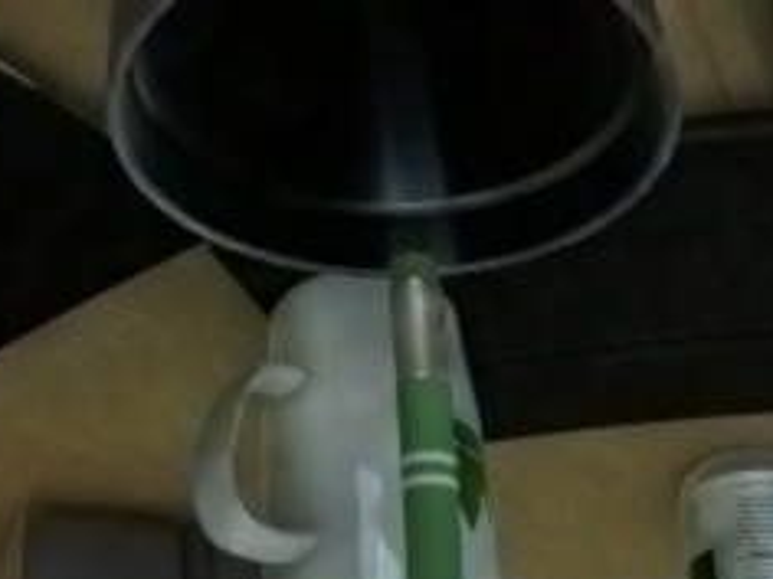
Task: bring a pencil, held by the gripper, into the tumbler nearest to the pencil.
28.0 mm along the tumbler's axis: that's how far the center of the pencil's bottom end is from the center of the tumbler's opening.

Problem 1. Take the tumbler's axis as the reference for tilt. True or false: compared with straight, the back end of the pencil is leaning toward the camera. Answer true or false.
false
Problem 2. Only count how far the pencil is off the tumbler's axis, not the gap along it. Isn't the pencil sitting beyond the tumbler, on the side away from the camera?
No
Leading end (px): (413, 259)
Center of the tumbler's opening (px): (396, 124)
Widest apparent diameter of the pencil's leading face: 48 px
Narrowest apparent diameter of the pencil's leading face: 21 px
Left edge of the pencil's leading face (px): (389, 260)
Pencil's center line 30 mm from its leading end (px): (428, 461)
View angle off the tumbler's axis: 46°
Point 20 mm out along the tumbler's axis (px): (408, 222)
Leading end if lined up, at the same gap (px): (413, 266)
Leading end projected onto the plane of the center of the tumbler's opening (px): (396, 117)
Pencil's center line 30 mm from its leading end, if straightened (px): (430, 444)
